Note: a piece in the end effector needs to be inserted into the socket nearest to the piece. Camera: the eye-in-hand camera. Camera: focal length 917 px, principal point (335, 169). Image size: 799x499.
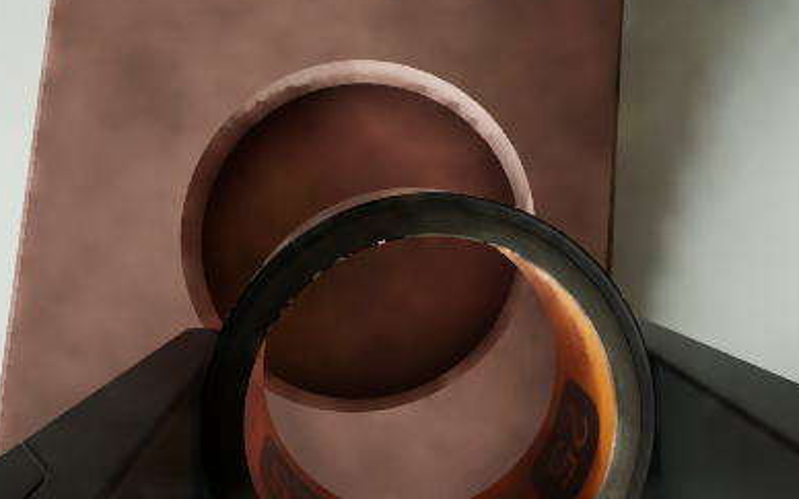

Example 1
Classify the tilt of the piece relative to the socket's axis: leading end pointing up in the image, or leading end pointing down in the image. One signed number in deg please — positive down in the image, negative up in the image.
-7
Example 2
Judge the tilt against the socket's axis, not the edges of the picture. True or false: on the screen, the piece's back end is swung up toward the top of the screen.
False
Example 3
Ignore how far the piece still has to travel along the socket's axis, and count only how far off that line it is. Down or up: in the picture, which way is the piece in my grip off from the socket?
down
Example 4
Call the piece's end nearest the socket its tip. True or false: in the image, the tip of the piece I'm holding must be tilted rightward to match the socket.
True
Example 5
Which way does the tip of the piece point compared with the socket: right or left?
Left
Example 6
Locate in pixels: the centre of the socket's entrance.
(356, 231)
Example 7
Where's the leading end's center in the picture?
(409, 366)
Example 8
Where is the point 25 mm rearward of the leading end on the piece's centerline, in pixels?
(433, 420)
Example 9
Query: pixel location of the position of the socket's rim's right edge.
(536, 231)
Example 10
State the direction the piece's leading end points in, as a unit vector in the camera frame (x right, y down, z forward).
[-0.01, 0.00, 1.00]
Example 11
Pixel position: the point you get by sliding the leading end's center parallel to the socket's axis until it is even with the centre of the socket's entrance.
(407, 358)
